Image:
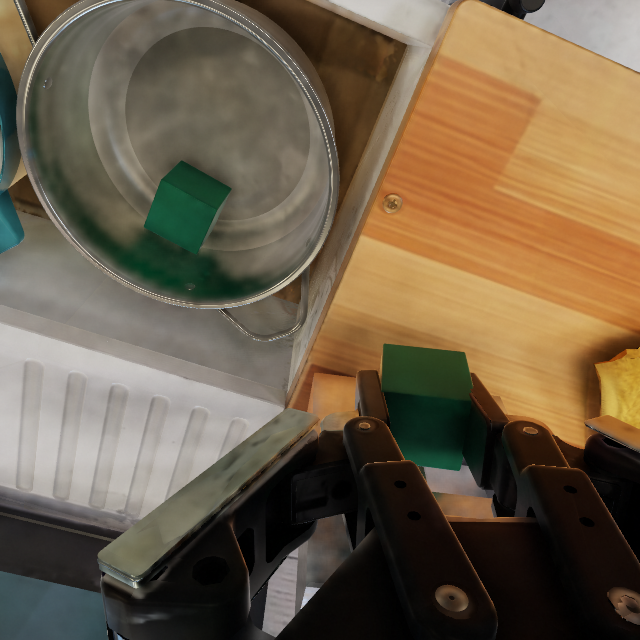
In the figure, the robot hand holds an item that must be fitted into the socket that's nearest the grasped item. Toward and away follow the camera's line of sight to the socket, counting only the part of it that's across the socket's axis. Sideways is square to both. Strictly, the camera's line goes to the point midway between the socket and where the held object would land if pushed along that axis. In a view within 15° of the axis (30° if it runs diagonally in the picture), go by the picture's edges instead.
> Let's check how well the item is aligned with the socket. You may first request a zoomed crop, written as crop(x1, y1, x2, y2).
crop(270, 320, 570, 620)
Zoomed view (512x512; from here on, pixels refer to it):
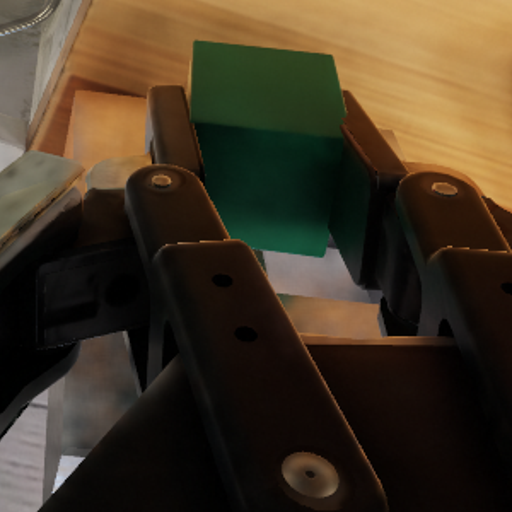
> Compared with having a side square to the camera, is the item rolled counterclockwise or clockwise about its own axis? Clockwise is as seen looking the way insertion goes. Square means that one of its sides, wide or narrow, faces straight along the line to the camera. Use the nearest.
Counterclockwise
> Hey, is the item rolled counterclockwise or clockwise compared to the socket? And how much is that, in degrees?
Clockwise, 7°
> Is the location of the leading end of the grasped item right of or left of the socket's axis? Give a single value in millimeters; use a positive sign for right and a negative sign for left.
-18.5
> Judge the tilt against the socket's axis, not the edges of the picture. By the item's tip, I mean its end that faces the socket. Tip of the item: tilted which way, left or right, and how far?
7° to the right
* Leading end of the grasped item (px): (246, 199)
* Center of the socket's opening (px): (328, 241)
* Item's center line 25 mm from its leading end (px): (263, 102)
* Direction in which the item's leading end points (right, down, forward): [-0.04, 0.88, 0.48]
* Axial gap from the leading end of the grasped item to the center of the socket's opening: 4.5 mm
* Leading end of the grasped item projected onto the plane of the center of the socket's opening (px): (240, 214)
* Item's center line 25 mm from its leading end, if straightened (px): (277, 106)
